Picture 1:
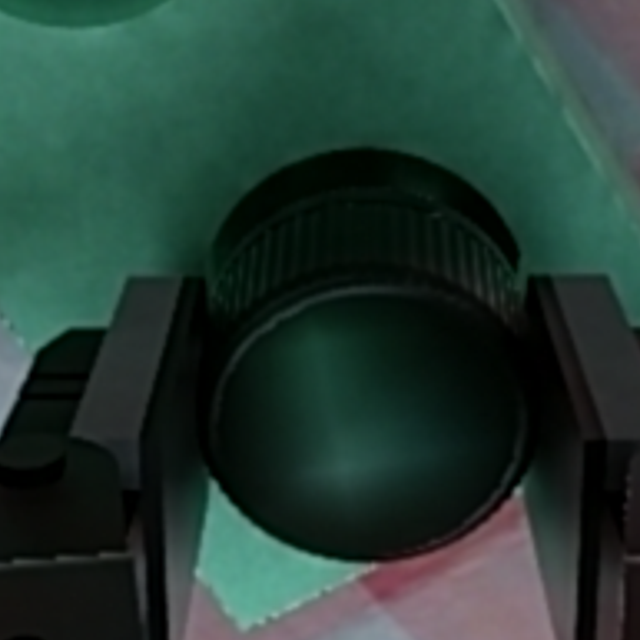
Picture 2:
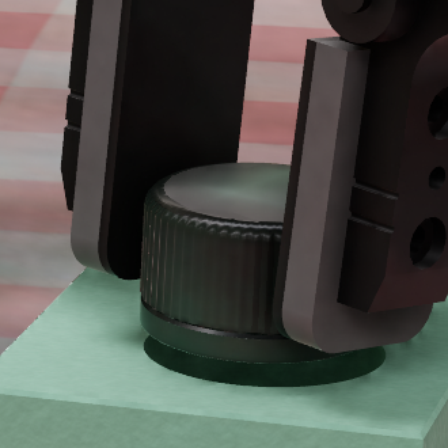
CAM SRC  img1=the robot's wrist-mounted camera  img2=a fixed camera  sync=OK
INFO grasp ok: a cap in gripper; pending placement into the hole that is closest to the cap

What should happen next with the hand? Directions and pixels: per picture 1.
Shift the cap 1.7 mm to the near side. Then slide it straight in.
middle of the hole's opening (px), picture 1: [363, 300]
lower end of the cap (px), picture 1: [366, 333]
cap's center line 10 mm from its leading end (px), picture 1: [367, 386]
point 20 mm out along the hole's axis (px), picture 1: [360, 403]
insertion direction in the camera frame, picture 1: [0.07, -0.43, 0.90]
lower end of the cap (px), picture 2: [258, 325]
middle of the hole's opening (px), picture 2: [264, 349]
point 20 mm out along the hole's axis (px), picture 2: [271, 196]
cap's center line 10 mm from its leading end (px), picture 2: [261, 249]
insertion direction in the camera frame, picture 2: [-0.05, 0.95, 0.31]
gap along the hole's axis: 3.6 mm
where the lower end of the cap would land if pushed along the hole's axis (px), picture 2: [257, 352]
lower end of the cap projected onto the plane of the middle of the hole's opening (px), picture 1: [366, 316]
